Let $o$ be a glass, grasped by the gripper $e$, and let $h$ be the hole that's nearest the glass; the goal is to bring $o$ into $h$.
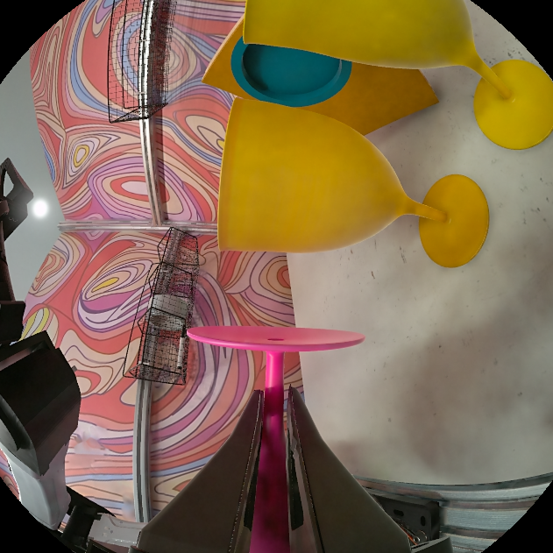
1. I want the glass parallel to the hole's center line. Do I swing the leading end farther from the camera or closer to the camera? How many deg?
closer, 1°
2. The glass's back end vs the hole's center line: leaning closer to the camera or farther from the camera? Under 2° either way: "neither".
neither
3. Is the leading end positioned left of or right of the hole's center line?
left
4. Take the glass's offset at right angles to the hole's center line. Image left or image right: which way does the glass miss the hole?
Image left
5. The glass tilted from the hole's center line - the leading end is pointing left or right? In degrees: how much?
0°
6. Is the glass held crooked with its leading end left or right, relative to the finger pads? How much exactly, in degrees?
left, 1°
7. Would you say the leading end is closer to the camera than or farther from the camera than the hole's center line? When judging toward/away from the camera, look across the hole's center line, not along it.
closer
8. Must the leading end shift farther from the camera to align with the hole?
yes
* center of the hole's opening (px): (291, 67)
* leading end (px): (276, 332)
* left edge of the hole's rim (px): (241, 68)
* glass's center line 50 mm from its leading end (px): (273, 434)
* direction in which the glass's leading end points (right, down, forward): [0.03, -0.99, 0.13]
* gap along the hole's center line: 187.8 mm
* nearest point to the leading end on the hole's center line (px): (287, 330)
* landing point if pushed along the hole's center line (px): (285, 60)
